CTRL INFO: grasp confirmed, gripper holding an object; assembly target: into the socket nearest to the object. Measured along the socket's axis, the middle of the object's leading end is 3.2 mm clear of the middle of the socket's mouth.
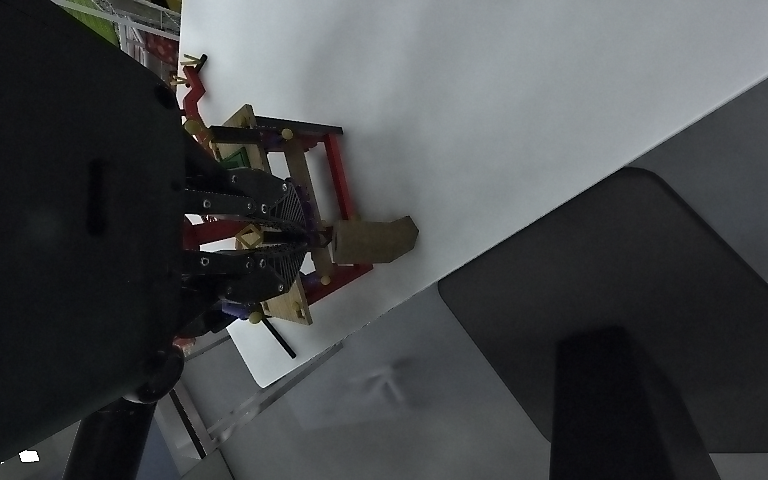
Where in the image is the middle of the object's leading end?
[332, 240]
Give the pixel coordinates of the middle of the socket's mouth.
[335, 241]
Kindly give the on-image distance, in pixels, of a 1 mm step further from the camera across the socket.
0.2
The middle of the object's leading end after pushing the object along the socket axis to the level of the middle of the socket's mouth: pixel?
[335, 240]
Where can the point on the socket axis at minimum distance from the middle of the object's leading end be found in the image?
[332, 241]
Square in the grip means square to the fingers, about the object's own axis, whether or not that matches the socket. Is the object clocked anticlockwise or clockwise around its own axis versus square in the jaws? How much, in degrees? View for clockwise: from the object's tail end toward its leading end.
Can't tell exactly from this view: probably between 0 degrees and 28 degrees anticlockwise. A closer look or another angle would help.
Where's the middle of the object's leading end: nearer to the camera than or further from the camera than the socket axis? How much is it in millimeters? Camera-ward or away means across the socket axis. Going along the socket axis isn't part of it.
Unclear from this view: somewhere between 12.0 mm nearer and 7.0 mm further. I'd look again from closer, or from another side.
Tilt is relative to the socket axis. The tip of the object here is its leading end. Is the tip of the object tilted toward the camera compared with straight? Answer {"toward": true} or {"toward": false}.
{"toward": false}
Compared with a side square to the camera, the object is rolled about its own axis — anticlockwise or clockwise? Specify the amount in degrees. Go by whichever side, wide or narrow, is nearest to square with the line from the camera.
Can't tell exactly from this view: somewhere between 9 degrees clockwise and 19 degrees anticlockwise. I'd look again from closer, or from another side.
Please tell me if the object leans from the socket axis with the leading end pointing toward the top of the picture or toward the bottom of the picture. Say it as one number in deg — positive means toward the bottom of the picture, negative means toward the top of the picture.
+1
